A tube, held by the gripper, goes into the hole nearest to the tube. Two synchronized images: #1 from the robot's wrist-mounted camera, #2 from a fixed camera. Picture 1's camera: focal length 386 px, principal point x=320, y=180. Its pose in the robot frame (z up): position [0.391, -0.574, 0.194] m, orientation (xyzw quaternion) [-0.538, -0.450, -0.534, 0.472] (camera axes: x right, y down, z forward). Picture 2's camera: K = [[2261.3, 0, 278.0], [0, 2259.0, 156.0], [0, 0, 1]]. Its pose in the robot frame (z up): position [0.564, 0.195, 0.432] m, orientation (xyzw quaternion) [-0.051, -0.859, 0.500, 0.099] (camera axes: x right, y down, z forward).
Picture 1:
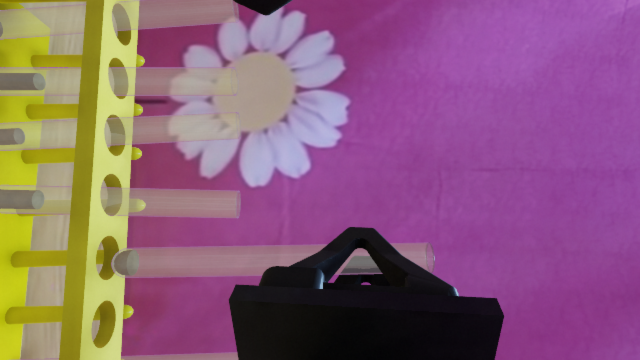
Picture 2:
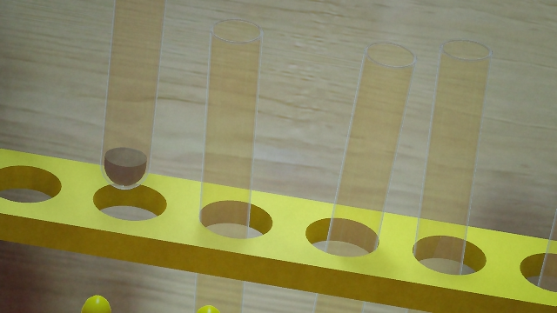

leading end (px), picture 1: x=113, y=263
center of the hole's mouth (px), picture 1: x=108, y=257
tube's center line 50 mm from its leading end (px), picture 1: x=211, y=261
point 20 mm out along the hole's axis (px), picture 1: x=147, y=256
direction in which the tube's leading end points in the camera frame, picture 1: [-1.00, 0.02, 0.02]
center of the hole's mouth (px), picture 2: x=129, y=201
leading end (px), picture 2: x=123, y=186
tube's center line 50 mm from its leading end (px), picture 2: x=137, y=34
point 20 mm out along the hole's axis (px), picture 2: x=135, y=143
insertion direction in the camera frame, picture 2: [-0.12, 0.87, 0.48]
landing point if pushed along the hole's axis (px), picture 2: x=122, y=197
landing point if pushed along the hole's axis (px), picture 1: x=105, y=263
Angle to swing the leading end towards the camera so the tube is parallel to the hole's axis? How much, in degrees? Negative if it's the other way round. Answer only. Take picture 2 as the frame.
-2
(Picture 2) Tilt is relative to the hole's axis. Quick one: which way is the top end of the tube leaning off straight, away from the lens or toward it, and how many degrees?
Away from the lens, 2°
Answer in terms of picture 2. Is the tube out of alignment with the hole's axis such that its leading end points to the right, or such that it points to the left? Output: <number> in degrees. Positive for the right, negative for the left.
0
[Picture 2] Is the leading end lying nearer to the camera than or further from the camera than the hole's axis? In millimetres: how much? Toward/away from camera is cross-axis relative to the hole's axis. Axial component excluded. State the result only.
further, 2 mm
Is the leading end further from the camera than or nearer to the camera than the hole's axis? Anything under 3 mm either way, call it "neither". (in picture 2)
neither
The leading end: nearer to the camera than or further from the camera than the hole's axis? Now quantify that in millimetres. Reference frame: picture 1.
nearer, 2 mm
